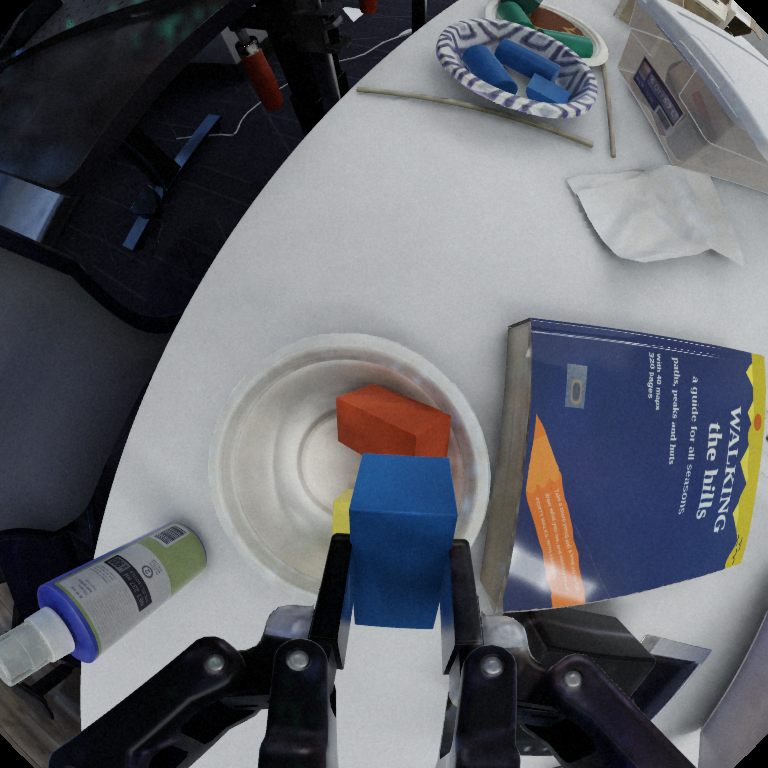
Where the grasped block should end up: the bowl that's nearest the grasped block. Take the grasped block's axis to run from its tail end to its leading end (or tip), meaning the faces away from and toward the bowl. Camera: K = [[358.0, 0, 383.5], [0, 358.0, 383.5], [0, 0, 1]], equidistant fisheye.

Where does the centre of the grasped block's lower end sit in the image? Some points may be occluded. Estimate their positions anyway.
[401, 521]
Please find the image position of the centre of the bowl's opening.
[341, 484]
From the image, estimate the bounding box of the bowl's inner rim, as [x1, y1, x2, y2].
[220, 349, 476, 600]
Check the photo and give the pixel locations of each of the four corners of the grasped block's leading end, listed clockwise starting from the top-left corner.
[362, 452], [449, 456], [431, 572], [363, 568]
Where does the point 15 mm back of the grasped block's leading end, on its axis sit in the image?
[399, 549]
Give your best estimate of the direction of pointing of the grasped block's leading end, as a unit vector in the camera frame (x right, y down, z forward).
[0.07, -0.34, 0.94]
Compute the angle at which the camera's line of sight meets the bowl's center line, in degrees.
17
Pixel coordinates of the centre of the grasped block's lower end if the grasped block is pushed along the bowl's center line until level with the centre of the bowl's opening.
[401, 489]
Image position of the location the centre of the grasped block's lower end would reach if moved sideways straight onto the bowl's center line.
[320, 513]
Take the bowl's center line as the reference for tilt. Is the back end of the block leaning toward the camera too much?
No
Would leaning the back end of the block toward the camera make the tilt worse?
No
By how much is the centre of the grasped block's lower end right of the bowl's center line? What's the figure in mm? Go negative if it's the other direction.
29.9
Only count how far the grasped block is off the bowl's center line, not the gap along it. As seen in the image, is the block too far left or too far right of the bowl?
Too far right
